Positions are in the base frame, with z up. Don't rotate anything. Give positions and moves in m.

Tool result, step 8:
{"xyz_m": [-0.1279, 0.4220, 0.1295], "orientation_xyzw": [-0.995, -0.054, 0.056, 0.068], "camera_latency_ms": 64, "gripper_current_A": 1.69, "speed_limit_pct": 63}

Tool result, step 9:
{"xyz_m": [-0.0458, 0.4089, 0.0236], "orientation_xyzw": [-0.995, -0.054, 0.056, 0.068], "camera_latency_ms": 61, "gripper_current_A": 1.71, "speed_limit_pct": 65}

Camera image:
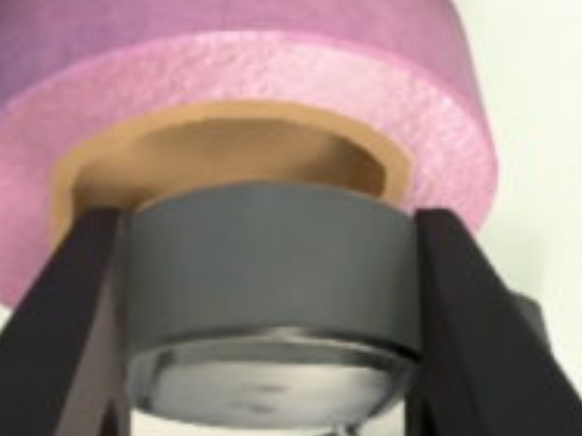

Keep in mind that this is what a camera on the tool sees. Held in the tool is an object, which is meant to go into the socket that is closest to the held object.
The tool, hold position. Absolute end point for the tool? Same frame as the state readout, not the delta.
[-0.0458, 0.4089, 0.0236]
